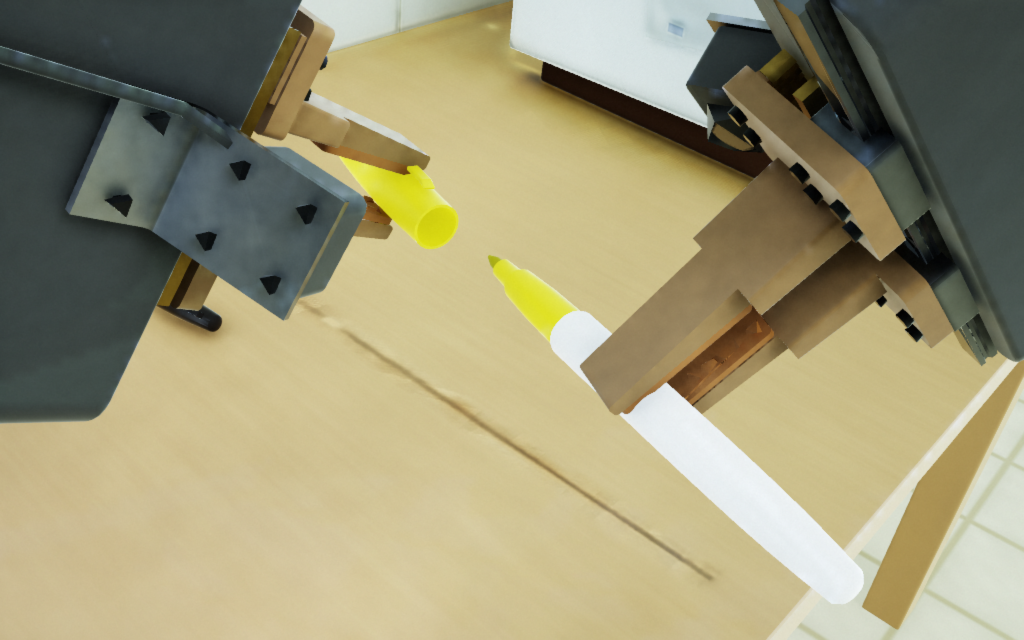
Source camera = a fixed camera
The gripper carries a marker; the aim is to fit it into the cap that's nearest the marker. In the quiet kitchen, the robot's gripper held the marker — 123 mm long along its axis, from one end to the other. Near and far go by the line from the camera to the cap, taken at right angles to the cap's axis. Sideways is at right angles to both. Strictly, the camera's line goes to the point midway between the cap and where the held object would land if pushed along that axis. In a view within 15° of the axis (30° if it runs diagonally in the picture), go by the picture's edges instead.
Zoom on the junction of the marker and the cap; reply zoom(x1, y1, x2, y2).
zoom(370, 140, 560, 330)
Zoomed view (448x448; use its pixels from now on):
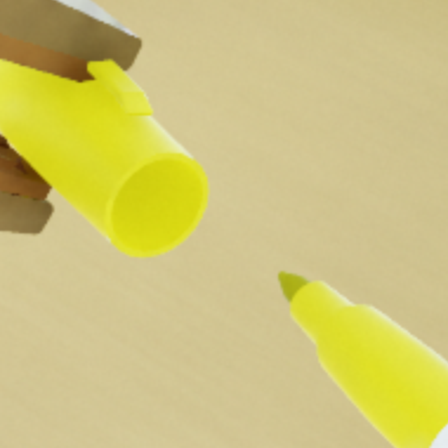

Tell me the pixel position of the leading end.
[281, 275]

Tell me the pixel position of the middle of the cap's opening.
[157, 205]

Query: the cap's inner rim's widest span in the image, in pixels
104 px

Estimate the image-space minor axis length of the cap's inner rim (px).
78 px

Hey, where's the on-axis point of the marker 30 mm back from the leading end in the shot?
[437, 419]

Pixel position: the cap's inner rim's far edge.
[185, 232]

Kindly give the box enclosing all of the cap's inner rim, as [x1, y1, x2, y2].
[111, 159, 202, 250]

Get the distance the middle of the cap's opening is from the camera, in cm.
27.1 cm

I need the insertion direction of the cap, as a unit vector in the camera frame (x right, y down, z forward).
[-0.53, -0.52, 0.67]

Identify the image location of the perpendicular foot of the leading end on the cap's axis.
[229, 275]

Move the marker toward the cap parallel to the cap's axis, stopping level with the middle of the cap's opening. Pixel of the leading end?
[208, 206]

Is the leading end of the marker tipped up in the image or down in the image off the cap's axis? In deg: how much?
0°

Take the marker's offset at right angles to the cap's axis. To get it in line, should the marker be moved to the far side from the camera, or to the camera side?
To the camera side, 5.7 mm.

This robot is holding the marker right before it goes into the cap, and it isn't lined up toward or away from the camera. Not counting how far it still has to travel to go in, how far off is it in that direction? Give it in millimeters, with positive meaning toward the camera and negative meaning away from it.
-5.7 mm
